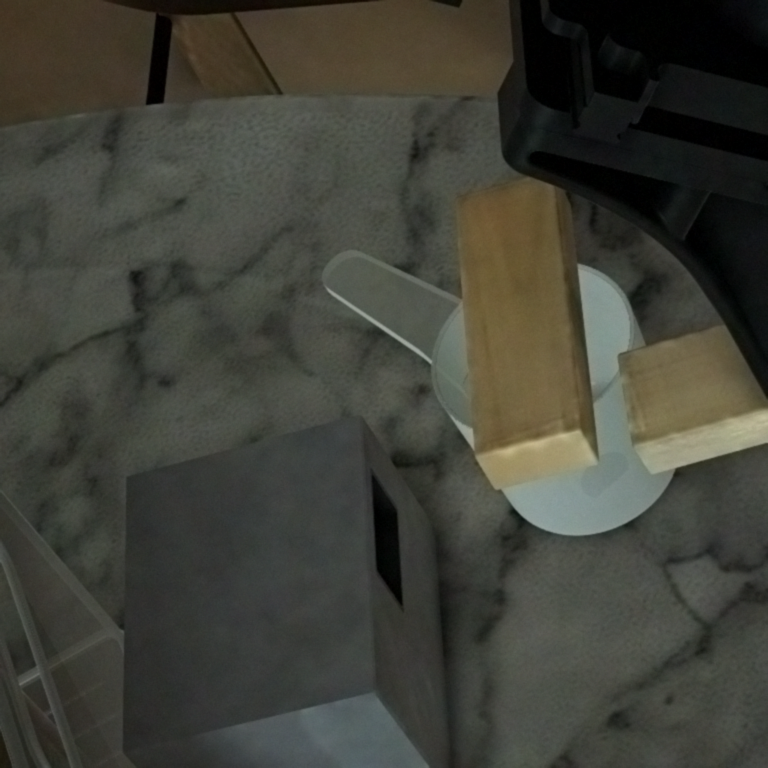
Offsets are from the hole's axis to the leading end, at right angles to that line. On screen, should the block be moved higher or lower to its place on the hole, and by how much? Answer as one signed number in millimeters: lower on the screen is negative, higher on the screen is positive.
-13.5 mm
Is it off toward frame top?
Yes
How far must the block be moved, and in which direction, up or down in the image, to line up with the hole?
13.5 mm down
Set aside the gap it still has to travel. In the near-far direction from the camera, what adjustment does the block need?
Move it farther from the camera.
